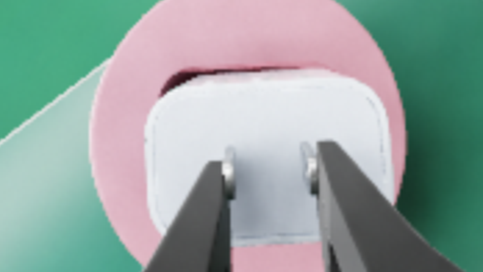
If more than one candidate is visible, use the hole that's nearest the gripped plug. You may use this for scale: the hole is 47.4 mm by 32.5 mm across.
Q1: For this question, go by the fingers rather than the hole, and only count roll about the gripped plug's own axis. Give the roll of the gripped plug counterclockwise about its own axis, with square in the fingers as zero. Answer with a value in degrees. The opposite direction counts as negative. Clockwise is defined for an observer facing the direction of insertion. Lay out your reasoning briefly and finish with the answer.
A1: Across its leading end, its midline runs from (173, 136) to (355, 125)
Square in the fingers, that would run from (173, 135) to (355, 126)
So it's rolled about 1° counterclockwise
Final answer: 1
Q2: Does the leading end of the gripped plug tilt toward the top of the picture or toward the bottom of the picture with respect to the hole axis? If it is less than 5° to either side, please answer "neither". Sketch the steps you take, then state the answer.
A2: Leading end at (264, 131)
50 mm back along its center line: (269, 170)
If it were straight, that would be at (344, 133)
The difference has a component of 36.7 px toward the bottom of the picture
At about 6.48 px/mm, that's 36.7 / 6.48 = 5.7 mm
Its rear end leans asin(5.7 / 50) = 7° that way, so its leading end points toward the top of the picture
Final answer: up
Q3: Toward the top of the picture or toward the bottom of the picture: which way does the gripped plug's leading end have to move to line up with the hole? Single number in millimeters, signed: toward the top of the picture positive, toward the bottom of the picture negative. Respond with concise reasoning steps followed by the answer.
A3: Leading end at (264, 131), hole at (256, 131)
Gap along the axis ≈ 6.7 mm
Pushed straight in, it lands at (256, 130)
Its miss has a component of 0.9 px toward the top of the picture
Scale that way ≈ 4.33 px/mm
Offset = 0.9 / 4.33 = 0.2 mm
Final answer: -0.2
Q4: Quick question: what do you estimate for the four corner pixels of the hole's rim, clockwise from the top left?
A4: (155, 68), (342, 58), (357, 193), (161, 214)
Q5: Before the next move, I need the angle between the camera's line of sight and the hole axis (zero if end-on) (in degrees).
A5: 15
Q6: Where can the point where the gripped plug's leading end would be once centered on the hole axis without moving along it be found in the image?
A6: (264, 132)
